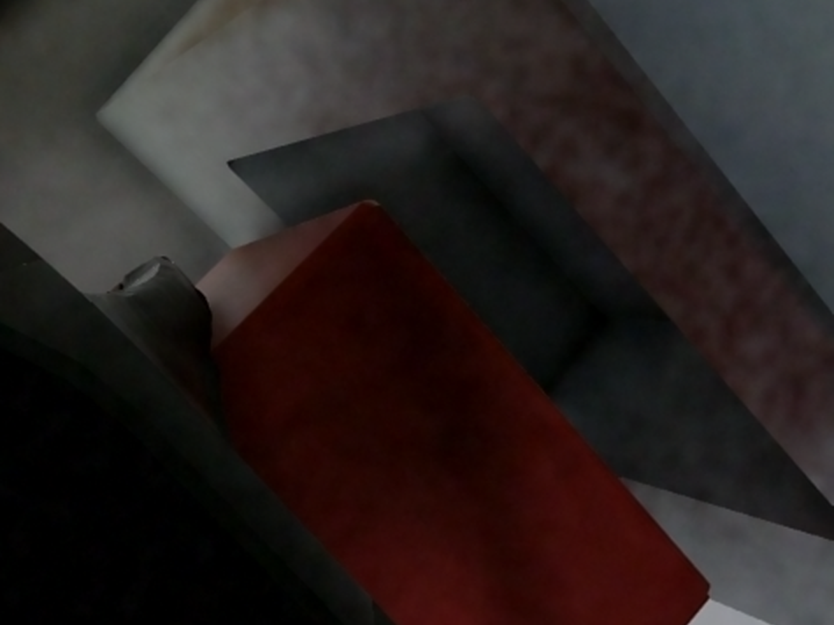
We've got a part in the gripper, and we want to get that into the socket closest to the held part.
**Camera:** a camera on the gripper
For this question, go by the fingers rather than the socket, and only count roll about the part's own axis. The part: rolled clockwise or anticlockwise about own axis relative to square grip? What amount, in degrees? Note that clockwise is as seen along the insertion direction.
7.2° anticlockwise

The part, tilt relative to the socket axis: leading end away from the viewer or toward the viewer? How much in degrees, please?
2.0° away

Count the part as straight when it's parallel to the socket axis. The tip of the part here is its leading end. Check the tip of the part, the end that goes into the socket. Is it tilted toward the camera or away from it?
Away from it

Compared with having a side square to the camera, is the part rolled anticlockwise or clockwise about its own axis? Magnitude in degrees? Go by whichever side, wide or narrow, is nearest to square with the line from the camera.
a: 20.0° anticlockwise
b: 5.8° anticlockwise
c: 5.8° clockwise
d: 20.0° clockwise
d

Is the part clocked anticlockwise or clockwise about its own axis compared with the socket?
anticlockwise

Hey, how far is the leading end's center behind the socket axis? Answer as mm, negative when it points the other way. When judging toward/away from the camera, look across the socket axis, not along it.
17.4

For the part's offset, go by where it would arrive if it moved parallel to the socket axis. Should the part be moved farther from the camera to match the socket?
No

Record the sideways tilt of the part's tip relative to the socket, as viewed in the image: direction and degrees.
Right, 5.2°

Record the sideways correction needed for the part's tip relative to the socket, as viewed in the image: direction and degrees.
Left, 5.2°

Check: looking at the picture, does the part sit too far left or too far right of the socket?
Too far left

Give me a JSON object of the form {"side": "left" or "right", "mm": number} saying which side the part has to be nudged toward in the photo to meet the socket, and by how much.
{"side": "right", "mm": 0.8}
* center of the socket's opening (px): [496, 326]
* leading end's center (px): [438, 389]
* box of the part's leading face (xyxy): [235, 190, 722, 592]
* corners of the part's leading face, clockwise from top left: [235, 244], [374, 190], [722, 592], [475, 506]
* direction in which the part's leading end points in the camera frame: [0.69, -0.70, 0.18]
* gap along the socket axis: 4.0 mm
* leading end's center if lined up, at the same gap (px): [471, 359]
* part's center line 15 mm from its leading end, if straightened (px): [355, 495]
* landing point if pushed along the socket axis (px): [459, 361]
